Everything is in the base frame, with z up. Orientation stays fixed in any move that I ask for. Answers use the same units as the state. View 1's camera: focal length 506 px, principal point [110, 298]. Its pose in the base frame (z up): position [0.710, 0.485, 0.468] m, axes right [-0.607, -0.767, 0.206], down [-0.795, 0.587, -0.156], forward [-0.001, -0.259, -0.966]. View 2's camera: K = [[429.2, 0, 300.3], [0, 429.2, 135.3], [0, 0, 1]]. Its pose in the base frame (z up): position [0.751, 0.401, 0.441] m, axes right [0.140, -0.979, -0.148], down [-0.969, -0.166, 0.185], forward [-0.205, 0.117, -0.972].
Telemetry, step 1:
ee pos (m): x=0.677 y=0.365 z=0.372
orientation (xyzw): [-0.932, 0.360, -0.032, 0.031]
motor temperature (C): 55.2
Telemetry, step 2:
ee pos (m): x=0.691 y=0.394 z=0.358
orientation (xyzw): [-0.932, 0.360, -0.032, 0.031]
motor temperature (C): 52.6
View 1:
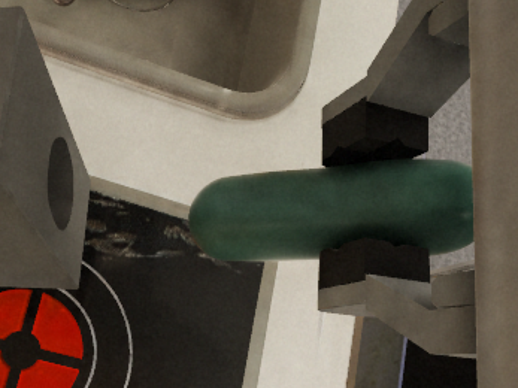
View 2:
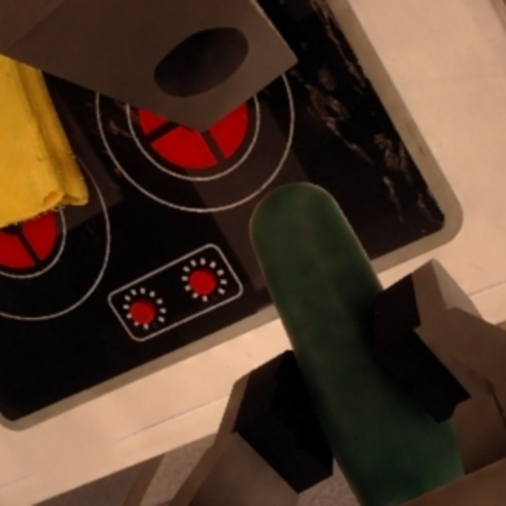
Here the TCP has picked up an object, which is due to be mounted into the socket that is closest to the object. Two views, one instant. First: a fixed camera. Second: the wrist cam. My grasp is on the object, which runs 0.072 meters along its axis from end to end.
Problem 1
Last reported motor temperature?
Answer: 52.6 C

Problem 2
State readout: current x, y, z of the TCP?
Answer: x=0.691 y=0.394 z=0.358

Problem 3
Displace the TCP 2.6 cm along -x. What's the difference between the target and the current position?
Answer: x=-0.026 y=0.000 z=0.000

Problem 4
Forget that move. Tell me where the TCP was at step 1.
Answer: x=0.677 y=0.365 z=0.372
